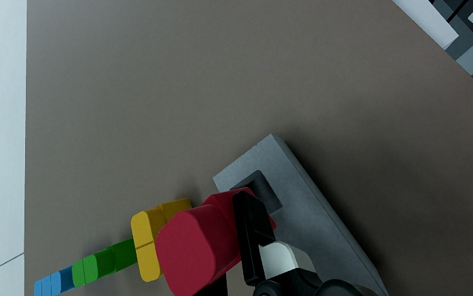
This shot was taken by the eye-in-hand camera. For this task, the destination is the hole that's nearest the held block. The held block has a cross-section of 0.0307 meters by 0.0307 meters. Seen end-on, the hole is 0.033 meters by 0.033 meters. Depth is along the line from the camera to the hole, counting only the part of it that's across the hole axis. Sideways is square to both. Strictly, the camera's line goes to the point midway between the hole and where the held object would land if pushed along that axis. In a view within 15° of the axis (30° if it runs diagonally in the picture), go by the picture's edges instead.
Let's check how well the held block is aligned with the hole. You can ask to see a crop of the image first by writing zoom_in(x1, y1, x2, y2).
zoom_in(140, 106, 330, 296)
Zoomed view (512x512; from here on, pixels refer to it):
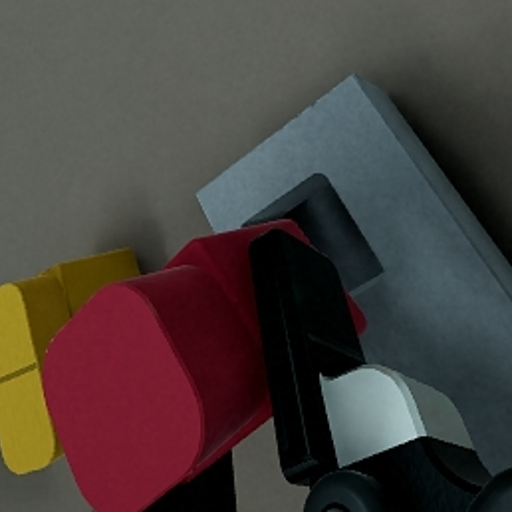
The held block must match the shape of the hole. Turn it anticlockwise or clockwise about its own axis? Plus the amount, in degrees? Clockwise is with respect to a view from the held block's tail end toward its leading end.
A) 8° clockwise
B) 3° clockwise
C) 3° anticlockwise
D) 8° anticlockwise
A
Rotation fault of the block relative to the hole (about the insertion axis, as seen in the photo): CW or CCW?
CCW
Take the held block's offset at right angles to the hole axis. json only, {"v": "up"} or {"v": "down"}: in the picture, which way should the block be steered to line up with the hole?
{"v": "up"}
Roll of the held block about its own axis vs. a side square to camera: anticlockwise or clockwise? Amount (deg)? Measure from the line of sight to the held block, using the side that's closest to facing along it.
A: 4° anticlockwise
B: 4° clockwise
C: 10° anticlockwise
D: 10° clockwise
C
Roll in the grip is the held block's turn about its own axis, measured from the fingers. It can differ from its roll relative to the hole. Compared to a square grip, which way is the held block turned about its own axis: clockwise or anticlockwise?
anticlockwise
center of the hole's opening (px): [306, 250]
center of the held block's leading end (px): [283, 305]
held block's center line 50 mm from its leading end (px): [139, 385]
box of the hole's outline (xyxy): [236, 168, 388, 332]
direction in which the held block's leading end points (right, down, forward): [0.47, 0.12, 0.87]
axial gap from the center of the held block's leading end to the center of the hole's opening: 19 mm
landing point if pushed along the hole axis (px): [313, 287]
